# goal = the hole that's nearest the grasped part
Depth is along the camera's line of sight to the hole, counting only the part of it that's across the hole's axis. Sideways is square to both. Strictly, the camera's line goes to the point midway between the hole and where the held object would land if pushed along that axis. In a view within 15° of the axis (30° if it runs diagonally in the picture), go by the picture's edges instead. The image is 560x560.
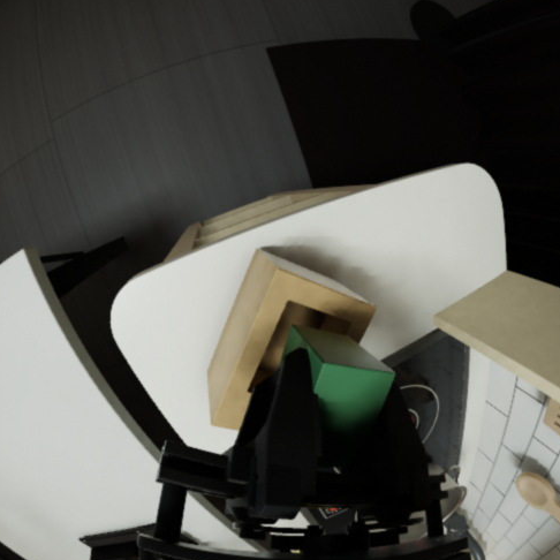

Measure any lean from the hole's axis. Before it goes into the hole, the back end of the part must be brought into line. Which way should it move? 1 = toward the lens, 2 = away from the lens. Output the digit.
2
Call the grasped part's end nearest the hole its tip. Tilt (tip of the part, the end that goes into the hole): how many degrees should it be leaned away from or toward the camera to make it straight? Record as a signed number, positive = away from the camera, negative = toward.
-7°
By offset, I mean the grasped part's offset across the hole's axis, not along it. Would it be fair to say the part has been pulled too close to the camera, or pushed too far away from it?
pushed
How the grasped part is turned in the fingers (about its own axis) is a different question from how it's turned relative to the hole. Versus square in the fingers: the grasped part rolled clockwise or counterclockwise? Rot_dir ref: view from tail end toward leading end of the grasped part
Counterclockwise
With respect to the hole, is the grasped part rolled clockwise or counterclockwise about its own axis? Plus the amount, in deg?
6 degrees counterclockwise
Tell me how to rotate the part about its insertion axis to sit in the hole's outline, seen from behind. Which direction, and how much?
Clockwise, 6 degrees
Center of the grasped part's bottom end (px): (307, 372)
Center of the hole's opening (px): (299, 358)
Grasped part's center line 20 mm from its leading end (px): (323, 396)
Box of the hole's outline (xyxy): [246, 299, 352, 404]
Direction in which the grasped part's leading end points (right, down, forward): [-0.24, -0.17, 0.96]
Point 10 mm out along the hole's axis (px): (307, 370)
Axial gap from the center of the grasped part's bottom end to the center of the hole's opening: 4.8 mm
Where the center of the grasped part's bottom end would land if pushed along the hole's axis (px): (303, 366)
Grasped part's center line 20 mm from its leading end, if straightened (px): (324, 400)
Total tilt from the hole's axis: 7 degrees
